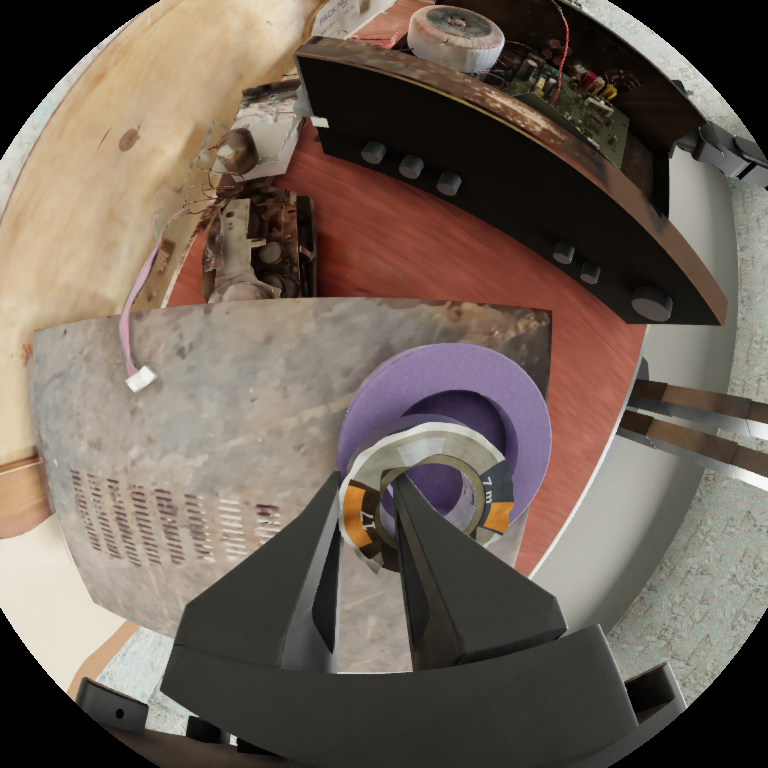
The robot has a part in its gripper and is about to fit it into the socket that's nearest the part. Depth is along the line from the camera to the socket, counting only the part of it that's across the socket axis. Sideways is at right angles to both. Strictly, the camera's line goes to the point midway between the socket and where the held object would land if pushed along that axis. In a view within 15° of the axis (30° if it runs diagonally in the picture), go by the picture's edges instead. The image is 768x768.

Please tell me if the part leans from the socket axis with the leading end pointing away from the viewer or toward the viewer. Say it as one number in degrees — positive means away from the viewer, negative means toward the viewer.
1
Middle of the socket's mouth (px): (454, 460)
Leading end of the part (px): (421, 488)
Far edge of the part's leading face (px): (452, 539)
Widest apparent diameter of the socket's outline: 141 px
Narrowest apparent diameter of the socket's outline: 125 px
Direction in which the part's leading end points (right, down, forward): [-0.04, -0.09, 1.00]
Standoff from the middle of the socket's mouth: 13 mm
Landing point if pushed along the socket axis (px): (416, 476)
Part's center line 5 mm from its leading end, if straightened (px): (423, 493)
